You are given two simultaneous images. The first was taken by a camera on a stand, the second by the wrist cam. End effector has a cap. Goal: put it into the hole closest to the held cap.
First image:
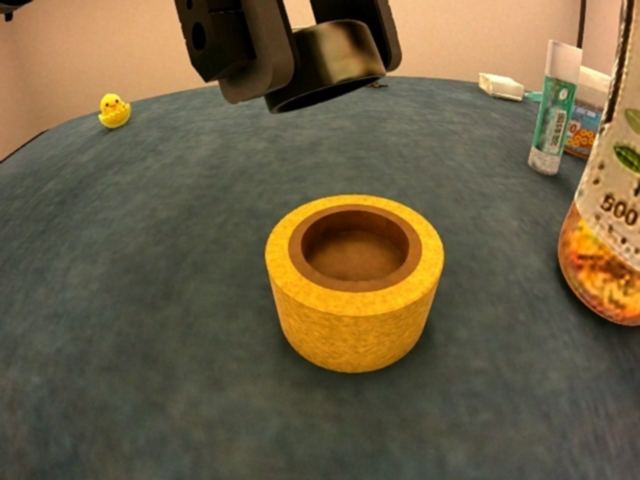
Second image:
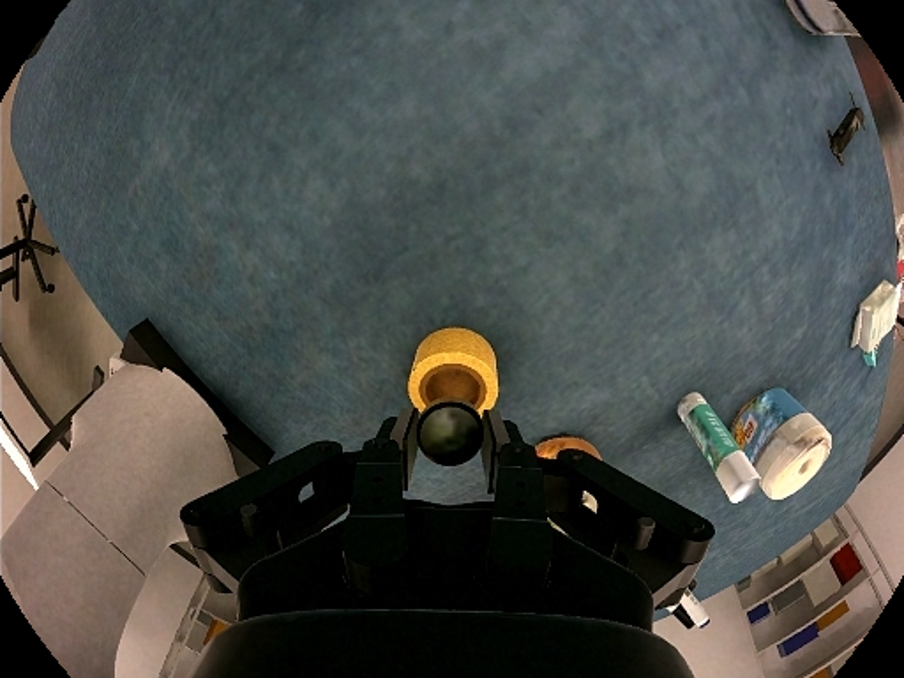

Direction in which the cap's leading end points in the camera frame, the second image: [0.02, -0.01, 1.00]
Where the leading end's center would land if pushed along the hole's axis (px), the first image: (333, 227)
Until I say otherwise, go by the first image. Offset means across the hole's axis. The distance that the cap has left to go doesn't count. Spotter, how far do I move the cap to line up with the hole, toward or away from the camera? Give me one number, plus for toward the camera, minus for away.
+6.6 mm
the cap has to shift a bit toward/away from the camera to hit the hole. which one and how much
toward, 6.6 mm
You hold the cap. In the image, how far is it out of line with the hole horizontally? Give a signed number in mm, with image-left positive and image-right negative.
+6.3 mm
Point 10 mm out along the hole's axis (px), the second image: (451, 402)
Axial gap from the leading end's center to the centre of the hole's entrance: 40.3 mm
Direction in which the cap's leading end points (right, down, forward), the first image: [0.35, 0.89, 0.30]
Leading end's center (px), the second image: (450, 426)
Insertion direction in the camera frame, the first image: [0.05, 0.77, 0.64]
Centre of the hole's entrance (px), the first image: (355, 241)
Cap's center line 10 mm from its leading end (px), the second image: (449, 432)
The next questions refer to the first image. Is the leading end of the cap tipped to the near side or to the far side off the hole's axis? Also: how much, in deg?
Near side, 19°
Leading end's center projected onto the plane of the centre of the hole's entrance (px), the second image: (454, 378)
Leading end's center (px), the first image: (328, 96)
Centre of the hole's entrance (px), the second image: (452, 391)
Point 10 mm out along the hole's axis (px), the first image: (355, 213)
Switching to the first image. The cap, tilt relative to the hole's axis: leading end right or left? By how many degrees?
Right, 19°
